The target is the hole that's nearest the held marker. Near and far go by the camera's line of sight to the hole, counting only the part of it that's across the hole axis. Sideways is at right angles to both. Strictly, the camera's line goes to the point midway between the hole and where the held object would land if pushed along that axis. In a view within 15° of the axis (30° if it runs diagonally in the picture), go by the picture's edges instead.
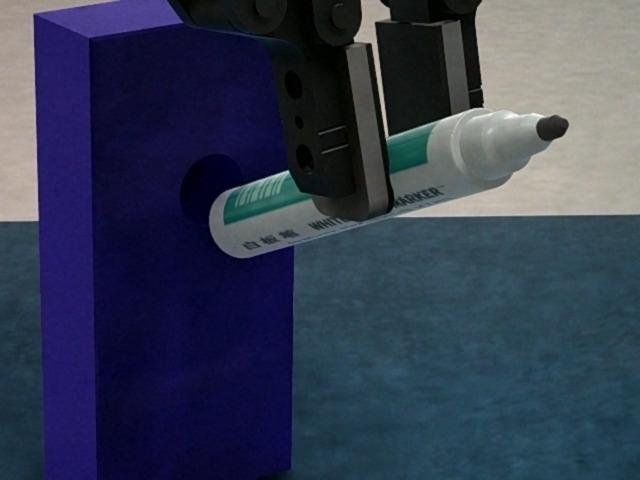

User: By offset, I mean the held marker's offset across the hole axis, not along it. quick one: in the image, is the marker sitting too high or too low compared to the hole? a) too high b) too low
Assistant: b

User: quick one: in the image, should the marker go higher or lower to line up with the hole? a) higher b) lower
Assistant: a

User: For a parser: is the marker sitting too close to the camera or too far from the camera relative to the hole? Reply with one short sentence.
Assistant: It is too far from the camera.

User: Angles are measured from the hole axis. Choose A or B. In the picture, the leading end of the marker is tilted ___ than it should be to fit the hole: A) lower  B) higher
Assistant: A

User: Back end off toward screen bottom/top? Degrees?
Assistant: Toward screen top, 20°

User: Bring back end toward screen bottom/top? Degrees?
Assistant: Toward screen bottom, 20°

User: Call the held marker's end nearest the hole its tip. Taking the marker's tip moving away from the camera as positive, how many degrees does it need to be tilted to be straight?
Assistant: -16°

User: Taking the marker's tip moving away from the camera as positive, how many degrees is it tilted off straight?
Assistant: 16°

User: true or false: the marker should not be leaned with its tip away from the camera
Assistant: true
